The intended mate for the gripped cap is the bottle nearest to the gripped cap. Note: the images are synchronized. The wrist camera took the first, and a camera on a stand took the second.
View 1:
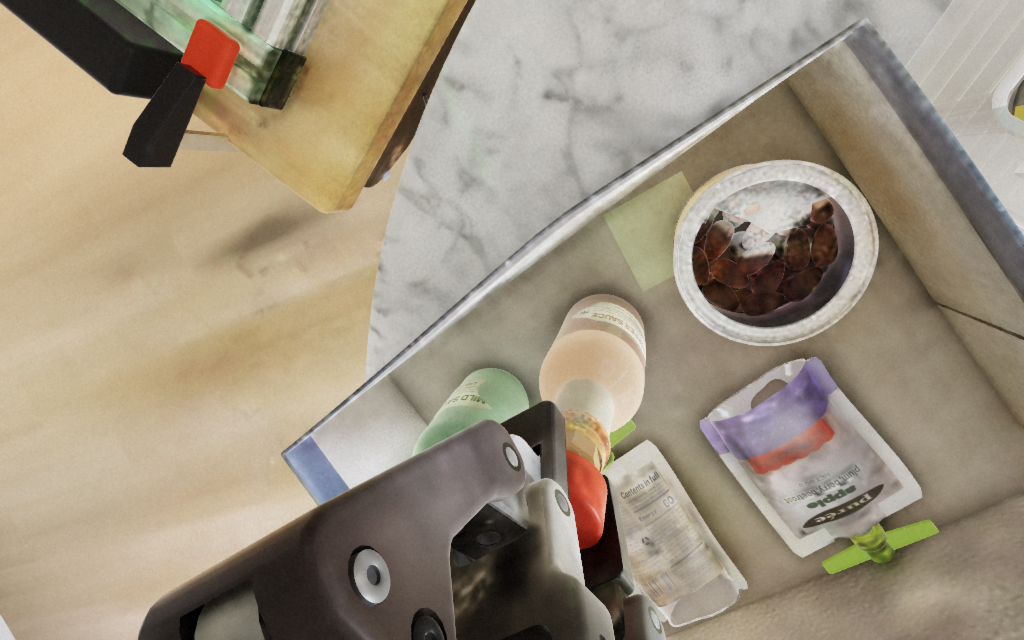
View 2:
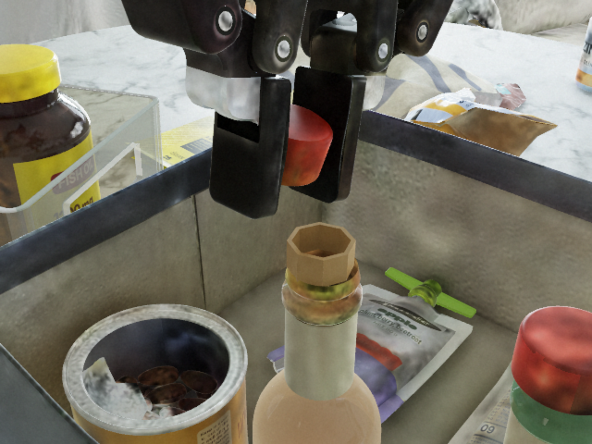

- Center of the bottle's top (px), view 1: (565, 471)
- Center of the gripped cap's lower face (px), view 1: (560, 480)
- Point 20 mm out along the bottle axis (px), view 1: (554, 506)
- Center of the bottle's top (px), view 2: (321, 240)
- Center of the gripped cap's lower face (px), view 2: (279, 162)
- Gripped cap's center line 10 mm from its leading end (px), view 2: (289, 132)
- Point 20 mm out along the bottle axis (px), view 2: (323, 183)
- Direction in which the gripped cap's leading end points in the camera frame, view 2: [-0.28, 0.81, 0.52]
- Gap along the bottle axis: 0.0269 m
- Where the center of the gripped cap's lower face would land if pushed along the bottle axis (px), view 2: (279, 240)
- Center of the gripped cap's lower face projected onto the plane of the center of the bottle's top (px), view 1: (573, 436)
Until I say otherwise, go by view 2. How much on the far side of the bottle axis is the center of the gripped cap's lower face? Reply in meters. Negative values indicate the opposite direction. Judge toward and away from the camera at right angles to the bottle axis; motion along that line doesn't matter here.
-0.0005
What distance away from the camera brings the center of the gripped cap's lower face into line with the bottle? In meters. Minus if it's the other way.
0.0005
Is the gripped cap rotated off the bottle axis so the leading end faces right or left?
Left
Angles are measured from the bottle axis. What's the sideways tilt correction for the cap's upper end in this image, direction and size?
Left, 15°
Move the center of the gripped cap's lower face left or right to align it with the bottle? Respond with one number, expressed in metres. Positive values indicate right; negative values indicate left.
0.0129
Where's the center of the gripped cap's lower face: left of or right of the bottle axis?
Left
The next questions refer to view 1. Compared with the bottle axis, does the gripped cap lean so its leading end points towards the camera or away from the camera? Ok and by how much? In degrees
Towards, 15 deg
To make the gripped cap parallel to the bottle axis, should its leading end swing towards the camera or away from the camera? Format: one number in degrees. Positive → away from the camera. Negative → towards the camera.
15
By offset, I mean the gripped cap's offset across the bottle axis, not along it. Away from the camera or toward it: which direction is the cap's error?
Toward the camera.
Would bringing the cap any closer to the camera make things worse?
Yes
